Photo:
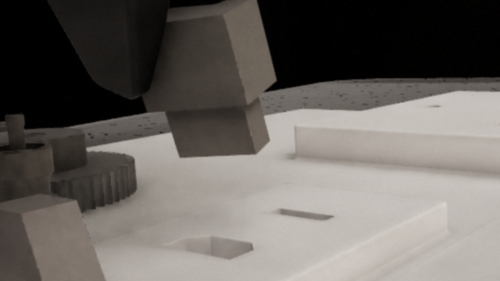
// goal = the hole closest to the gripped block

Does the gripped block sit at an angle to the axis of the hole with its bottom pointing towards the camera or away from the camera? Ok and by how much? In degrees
away, 12°
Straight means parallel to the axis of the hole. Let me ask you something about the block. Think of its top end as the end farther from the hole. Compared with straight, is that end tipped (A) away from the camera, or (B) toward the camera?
B
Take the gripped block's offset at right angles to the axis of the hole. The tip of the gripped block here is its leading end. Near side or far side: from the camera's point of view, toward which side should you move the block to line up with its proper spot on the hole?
Far side
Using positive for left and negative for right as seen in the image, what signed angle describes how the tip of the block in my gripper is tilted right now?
-12°
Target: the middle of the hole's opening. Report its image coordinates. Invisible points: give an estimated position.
x=210, y=245
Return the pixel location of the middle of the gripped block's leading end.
x=227, y=146
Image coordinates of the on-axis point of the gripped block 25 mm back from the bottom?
x=189, y=17
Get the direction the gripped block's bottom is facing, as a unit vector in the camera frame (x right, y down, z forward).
[0.20, 0.90, 0.38]
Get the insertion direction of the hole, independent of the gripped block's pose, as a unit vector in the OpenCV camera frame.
[0.04, 0.99, 0.16]
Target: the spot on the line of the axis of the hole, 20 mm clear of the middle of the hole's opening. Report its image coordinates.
x=204, y=145
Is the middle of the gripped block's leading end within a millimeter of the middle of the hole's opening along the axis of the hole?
no
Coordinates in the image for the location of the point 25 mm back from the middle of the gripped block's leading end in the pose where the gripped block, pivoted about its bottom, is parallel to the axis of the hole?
x=218, y=11
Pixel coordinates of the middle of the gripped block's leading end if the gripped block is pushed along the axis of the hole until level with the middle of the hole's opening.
x=233, y=249
